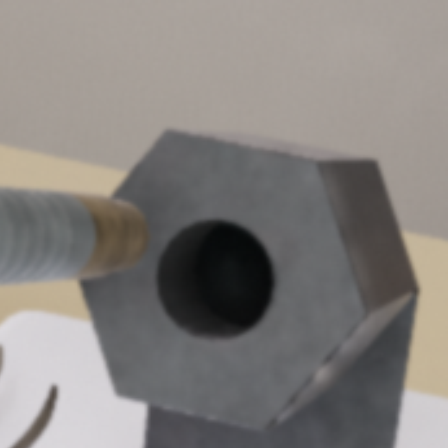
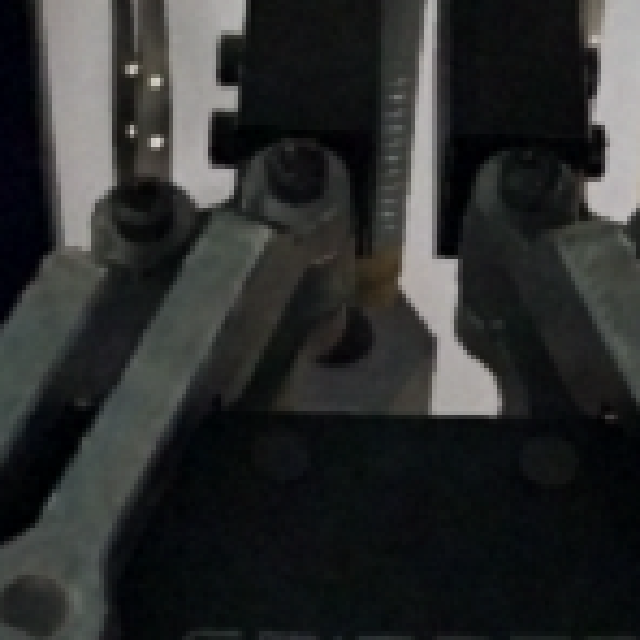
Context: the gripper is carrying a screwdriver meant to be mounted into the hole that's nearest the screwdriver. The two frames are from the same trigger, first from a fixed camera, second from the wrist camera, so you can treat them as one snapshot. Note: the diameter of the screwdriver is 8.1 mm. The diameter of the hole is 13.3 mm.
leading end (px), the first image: (119, 235)
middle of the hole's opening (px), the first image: (214, 280)
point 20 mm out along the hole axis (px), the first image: (158, 295)
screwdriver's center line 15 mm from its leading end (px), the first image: (64, 236)
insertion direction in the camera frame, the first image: [0.16, -0.02, 0.99]
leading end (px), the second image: (374, 297)
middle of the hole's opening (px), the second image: (334, 334)
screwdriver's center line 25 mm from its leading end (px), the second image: (381, 199)
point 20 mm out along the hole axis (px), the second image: (336, 260)
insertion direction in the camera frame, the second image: [-0.09, 0.67, 0.74]
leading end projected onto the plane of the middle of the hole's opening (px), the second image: (371, 357)
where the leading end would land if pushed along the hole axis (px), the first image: (168, 228)

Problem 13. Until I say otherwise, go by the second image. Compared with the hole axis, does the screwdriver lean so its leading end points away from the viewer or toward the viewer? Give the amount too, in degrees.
3° away

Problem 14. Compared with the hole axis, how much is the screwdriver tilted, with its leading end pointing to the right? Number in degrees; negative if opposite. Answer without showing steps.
0

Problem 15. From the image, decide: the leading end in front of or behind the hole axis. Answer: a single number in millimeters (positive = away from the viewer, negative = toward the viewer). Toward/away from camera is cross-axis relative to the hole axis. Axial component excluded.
-4.4

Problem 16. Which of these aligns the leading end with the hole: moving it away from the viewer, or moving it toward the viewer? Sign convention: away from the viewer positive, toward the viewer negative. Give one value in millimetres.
4.4
